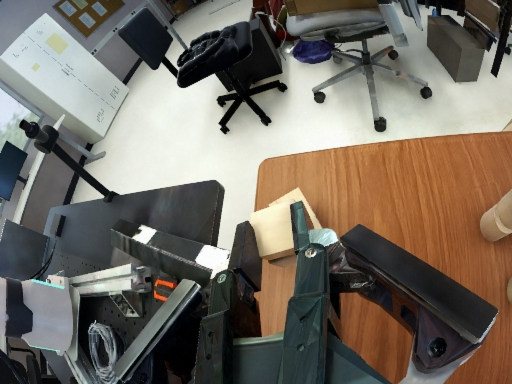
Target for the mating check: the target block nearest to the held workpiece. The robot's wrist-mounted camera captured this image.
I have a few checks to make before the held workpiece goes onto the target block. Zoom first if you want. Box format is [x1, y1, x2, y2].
[250, 180, 360, 290]
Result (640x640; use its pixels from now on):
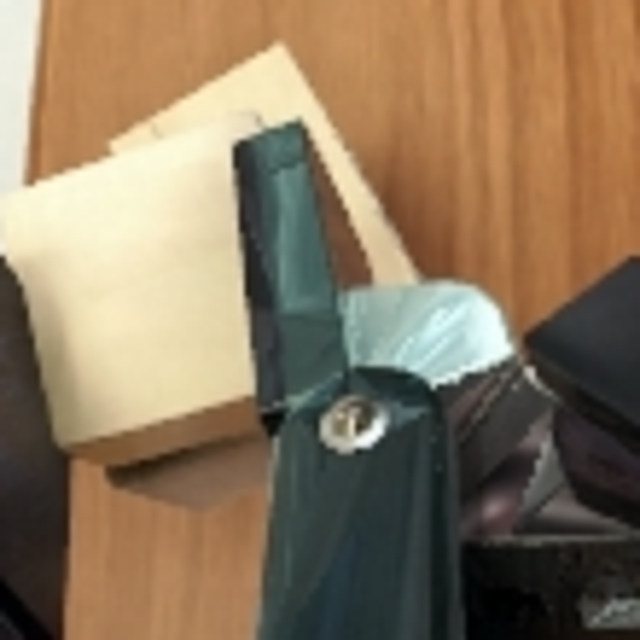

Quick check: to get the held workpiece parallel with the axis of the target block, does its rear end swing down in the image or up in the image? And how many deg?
0°

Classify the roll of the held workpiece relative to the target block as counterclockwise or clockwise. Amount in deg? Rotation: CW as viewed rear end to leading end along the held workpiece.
4° clockwise

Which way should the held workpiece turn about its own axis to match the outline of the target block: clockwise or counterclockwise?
Counterclockwise

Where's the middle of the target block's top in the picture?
[191, 315]

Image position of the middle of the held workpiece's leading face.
[194, 312]

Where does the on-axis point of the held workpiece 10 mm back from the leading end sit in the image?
[164, 289]

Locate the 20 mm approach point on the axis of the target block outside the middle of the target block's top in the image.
[125, 266]

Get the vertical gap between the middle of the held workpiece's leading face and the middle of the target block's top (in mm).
0.2

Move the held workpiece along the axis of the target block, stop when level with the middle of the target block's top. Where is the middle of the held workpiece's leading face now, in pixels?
[194, 312]

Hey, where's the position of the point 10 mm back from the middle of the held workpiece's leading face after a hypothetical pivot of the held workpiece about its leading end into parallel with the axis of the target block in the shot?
[163, 289]

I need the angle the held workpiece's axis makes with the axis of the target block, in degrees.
0
